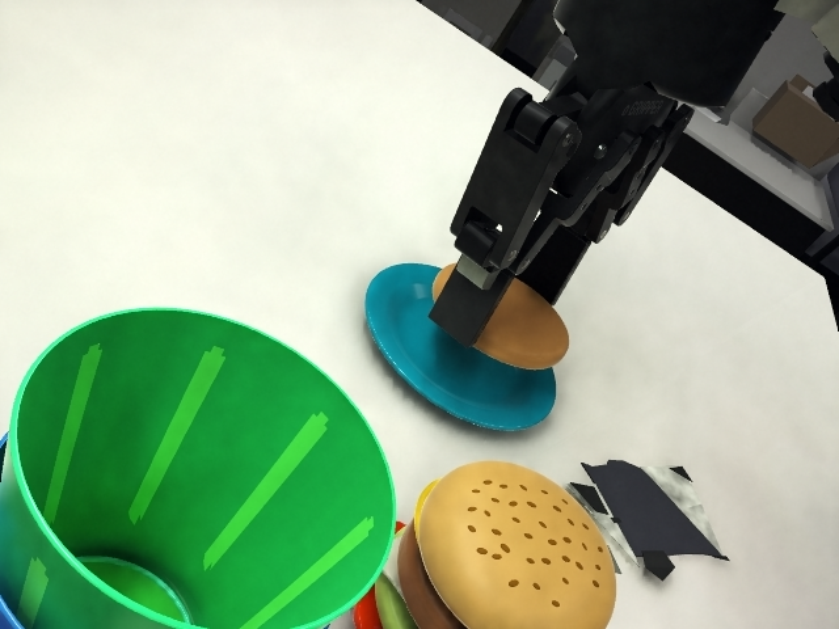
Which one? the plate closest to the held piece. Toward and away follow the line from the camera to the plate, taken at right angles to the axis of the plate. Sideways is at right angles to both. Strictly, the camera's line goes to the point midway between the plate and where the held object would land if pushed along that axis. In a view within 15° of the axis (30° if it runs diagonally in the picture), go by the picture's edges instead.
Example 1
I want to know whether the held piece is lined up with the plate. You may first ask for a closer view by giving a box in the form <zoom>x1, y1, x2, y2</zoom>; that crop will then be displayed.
<zoom>300, 140, 660, 500</zoom>
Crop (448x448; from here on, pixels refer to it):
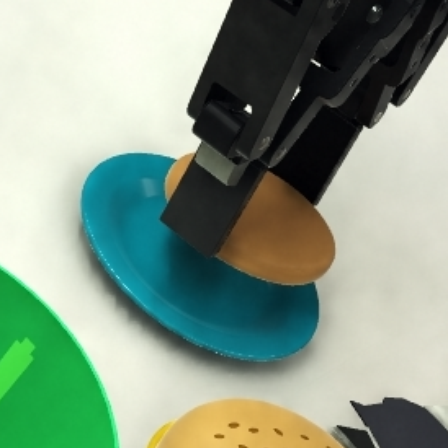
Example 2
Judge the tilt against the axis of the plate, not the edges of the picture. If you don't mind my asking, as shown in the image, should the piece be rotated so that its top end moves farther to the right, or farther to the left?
Its top end should move 5° farther to the right.
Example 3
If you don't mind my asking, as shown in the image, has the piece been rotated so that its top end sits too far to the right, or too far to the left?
Its top end sits 5° too far to the left.
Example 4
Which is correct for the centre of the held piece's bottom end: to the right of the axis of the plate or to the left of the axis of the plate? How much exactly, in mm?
right, 6.3 mm
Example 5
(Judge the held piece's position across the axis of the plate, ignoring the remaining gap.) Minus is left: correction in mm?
-6.3 mm
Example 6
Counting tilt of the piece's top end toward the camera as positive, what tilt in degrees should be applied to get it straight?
4°
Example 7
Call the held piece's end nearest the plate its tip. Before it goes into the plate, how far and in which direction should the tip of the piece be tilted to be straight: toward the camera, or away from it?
4° away from the camera
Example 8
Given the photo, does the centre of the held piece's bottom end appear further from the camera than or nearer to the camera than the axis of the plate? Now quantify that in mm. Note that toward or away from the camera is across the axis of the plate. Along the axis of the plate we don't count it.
nearer, 1.7 mm
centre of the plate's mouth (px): x=204, y=248
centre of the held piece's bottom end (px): x=244, y=226
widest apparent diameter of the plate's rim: 247 px
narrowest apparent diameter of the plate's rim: 134 px
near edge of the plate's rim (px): x=158, y=306
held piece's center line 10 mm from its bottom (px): x=257, y=205
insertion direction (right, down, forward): [-0.49, 0.68, 0.54]
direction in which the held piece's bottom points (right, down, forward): [-0.44, 0.76, 0.48]
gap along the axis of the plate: 18.6 mm
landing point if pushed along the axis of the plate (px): x=216, y=261
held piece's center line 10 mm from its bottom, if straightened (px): x=259, y=207
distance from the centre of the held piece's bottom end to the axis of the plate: 6.5 mm
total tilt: 7°
